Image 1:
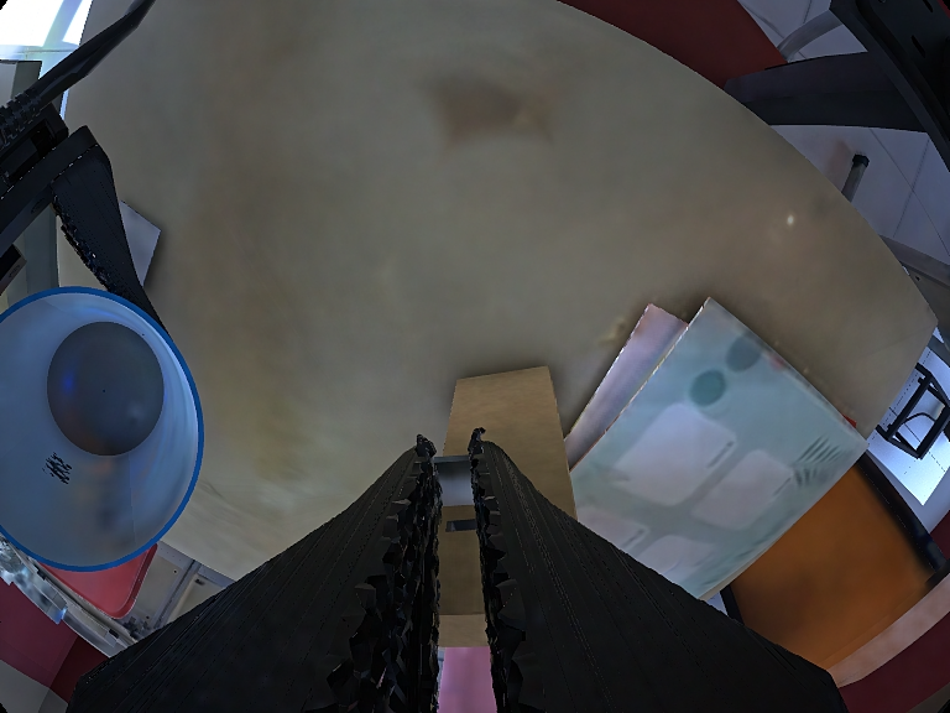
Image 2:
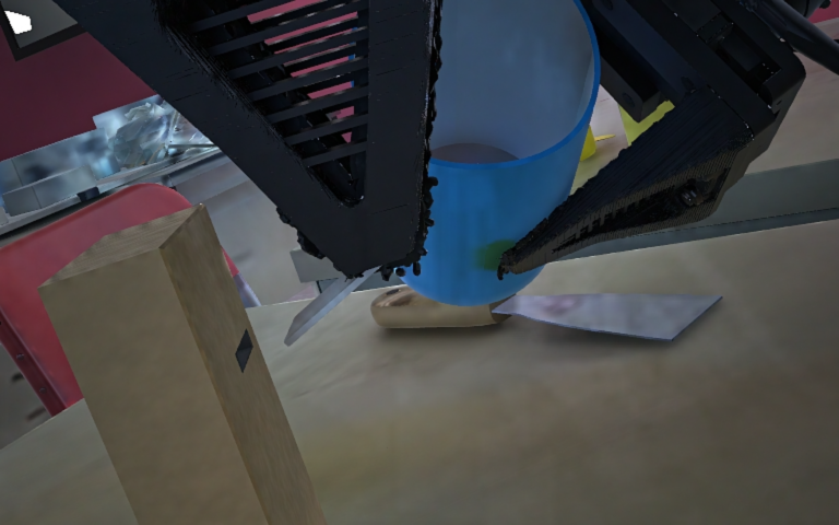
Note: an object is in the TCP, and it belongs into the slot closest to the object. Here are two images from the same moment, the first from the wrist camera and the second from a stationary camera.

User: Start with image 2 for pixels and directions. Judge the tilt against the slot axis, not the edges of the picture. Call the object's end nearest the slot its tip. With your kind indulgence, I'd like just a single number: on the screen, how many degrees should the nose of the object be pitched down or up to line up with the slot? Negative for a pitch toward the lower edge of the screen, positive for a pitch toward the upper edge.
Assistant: +21°

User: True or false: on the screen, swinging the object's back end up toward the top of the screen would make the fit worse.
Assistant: True

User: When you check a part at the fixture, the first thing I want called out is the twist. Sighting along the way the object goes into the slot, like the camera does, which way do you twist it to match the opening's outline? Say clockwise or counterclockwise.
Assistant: clockwise

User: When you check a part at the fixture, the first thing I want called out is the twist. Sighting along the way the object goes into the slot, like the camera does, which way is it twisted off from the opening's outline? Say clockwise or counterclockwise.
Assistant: counterclockwise

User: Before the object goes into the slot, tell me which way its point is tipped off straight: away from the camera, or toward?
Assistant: Away

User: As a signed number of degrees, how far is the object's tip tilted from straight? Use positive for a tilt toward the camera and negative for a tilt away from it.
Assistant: -18°

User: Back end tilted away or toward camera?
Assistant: toward

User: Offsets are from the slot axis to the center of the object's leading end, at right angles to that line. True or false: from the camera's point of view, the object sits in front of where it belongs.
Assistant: False
